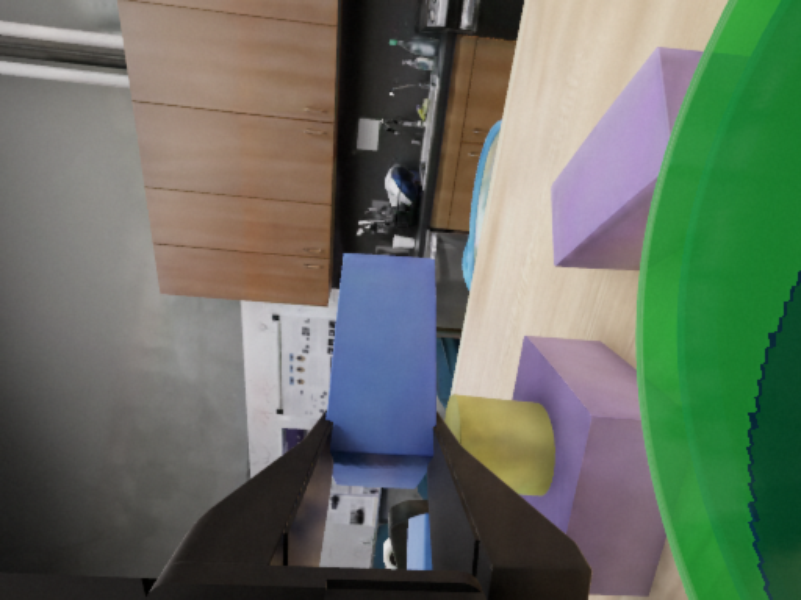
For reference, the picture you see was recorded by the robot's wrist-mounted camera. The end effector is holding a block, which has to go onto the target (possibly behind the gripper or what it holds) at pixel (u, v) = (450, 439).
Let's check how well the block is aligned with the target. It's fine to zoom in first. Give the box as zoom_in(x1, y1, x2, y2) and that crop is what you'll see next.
zoom_in(210, 180, 580, 550)
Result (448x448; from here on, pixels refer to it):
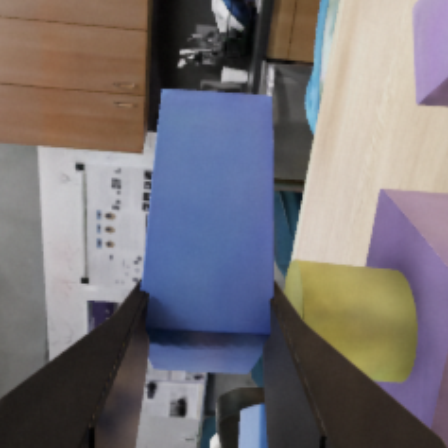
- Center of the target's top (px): (291, 314)
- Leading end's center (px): (260, 244)
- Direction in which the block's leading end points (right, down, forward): [1.00, 0.06, 0.04]
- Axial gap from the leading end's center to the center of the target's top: 12.5 mm
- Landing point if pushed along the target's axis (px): (294, 246)
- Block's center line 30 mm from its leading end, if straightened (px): (175, 239)
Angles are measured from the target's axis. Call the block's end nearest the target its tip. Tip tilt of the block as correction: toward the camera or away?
As correction, the tip should be tilted 1.6° away from the camera.
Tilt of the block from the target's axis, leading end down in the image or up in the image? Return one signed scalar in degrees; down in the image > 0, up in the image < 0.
-0.7
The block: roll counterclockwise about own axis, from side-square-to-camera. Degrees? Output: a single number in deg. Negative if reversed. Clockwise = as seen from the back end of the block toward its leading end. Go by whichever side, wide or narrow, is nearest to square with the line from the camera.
+19.8
